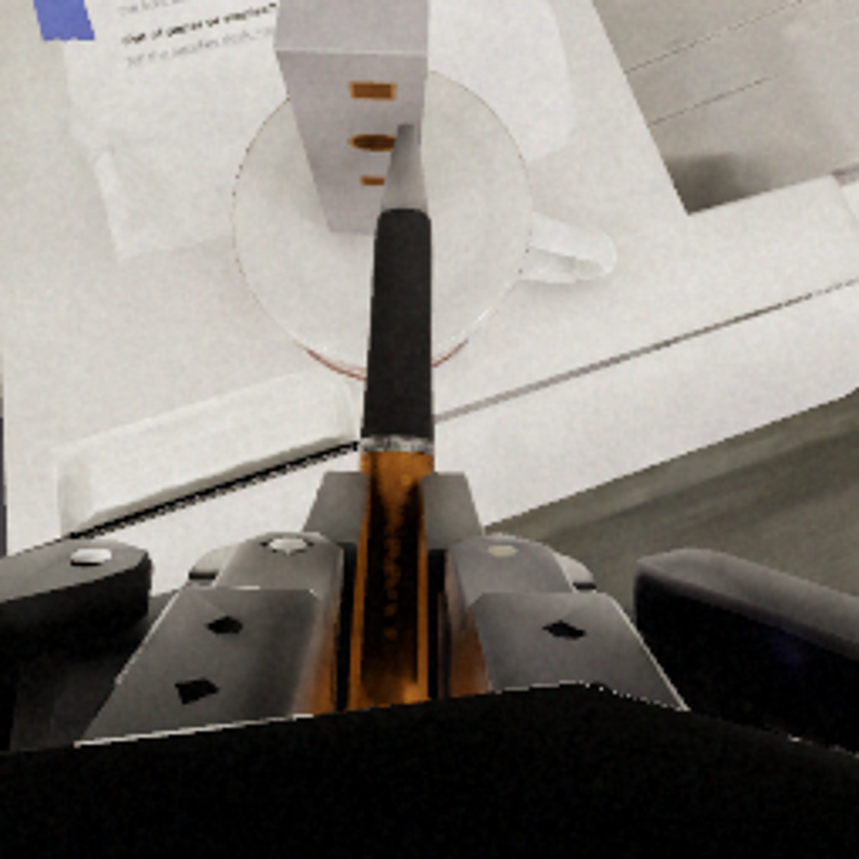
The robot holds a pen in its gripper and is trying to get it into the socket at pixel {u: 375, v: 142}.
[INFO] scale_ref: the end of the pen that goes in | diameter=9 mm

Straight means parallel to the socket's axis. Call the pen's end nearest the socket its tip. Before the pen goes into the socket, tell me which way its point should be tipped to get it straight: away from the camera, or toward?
Toward

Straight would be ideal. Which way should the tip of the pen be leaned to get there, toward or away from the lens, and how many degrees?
Toward the lens, 6.7°

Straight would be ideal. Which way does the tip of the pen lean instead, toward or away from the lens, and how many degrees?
Away from the lens, 6.7°

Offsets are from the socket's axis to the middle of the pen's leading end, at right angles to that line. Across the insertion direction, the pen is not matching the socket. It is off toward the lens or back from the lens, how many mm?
Toward the lens, 11.4 mm.

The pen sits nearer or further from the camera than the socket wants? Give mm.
Nearer, 11.4 mm.

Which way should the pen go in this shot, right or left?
It should go left.

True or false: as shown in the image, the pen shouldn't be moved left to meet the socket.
False
